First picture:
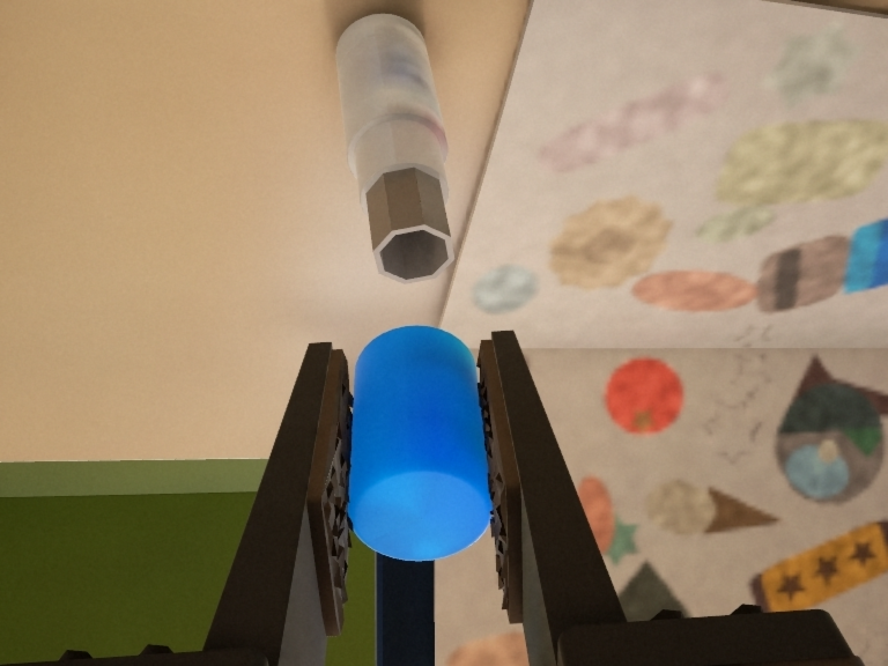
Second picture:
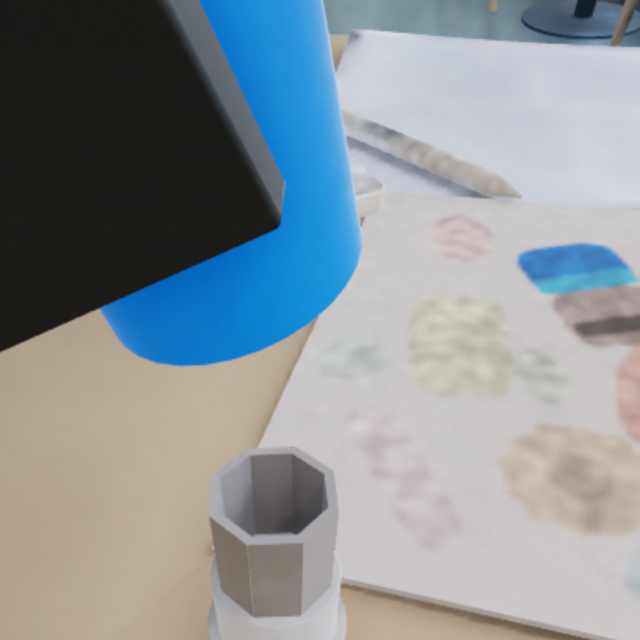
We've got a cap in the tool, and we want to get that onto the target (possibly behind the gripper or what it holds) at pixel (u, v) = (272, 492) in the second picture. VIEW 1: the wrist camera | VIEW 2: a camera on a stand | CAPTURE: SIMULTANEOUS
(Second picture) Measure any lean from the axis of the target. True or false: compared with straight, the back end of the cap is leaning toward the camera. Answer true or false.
true
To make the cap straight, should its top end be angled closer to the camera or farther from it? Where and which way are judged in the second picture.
It should be angled farther from the camera.
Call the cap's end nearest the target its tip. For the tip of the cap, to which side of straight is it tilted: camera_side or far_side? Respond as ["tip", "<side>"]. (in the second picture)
["tip", "far_side"]
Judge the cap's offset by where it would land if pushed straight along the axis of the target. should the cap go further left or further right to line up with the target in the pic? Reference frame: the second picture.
further right
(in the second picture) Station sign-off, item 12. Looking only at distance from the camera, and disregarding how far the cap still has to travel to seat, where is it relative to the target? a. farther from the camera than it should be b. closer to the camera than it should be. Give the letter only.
b
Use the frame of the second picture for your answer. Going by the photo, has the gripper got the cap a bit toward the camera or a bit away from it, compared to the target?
A bit toward the camera, 3.3 mm.
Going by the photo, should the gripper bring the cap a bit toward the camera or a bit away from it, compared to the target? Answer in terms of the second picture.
A bit away from the camera, 3.3 mm.
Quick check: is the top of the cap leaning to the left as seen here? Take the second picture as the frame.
Yes.
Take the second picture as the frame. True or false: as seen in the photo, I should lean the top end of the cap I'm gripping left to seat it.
False
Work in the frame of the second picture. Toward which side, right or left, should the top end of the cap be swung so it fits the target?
right
